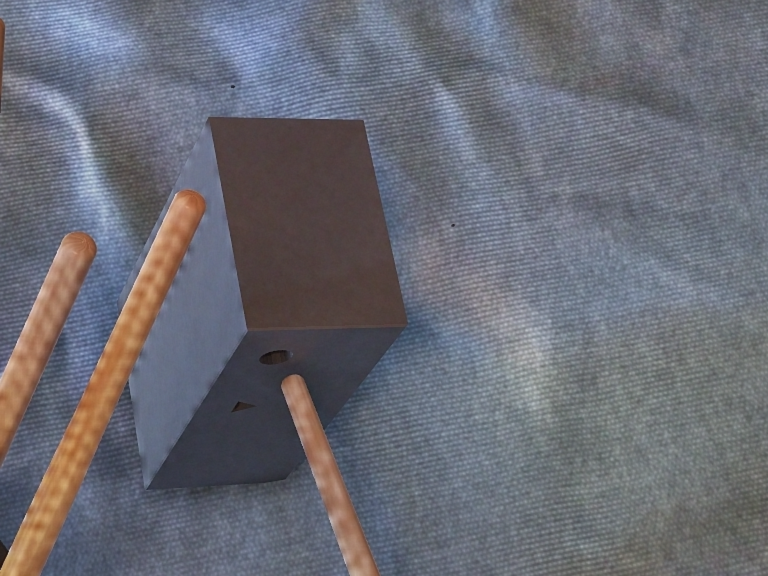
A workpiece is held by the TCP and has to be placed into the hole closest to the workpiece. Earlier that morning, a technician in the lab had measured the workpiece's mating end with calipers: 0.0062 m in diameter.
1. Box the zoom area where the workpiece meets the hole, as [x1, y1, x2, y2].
[240, 330, 400, 490]
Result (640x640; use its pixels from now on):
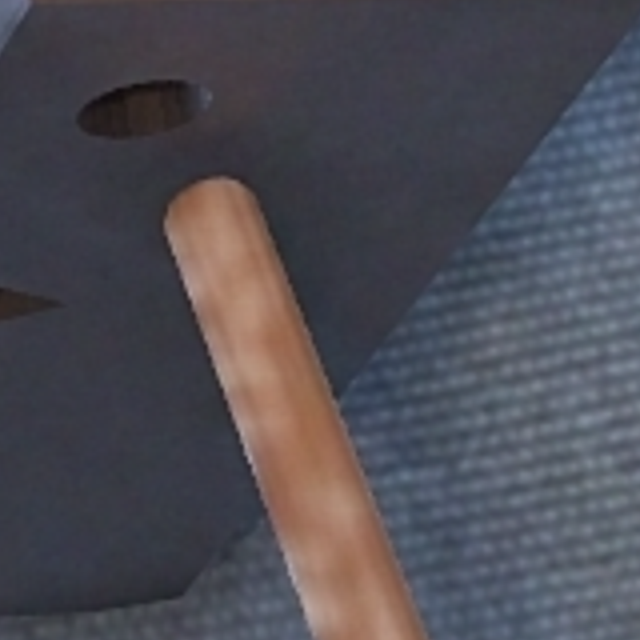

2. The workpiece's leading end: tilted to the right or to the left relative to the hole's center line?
left

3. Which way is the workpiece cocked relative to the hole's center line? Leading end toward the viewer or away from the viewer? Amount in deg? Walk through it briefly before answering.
If it were straight, the workpiece would be seen about 68° from end-on
It's seen about 59° from end-on
Its back end leans 68 - 59 = 9° toward the viewer, so its leading end points away from the viewer
So: 9° away

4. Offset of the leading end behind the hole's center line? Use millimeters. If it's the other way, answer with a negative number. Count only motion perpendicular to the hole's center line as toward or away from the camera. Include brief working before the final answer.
Leading end at [203, 195], hole at [143, 109]
Gap along the axis ≈ 2.6 mm
Pushed straight in, it lands at [196, 156]
Its miss has a component of 56.2 px away from the viewer
Scale that way ≈ 6.59 px/mm
Offset = 56.2 / 6.59 = 8.5 mm
So: 8.5

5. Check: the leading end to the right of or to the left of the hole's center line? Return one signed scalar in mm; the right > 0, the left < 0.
2.6

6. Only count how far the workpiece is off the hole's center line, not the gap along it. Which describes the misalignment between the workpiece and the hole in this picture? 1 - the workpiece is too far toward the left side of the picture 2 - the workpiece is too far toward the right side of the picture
2

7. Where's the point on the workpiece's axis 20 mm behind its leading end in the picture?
[308, 472]

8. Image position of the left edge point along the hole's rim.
[76, 122]

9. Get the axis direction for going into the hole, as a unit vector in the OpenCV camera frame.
[-0.19, -0.89, 0.42]

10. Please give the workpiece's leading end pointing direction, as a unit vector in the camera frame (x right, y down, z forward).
[-0.33, -0.78, 0.53]
